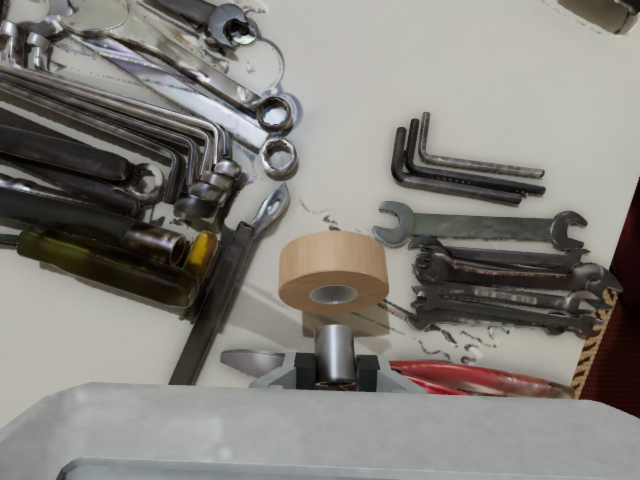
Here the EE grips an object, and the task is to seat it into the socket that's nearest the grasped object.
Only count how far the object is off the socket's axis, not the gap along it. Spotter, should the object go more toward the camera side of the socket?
Yes
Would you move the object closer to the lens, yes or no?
Yes
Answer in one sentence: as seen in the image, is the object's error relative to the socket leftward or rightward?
Its error is leftward.
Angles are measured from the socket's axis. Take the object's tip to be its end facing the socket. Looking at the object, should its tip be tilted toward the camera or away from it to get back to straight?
away
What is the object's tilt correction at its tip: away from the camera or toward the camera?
The tip needs 5° away from the camera.
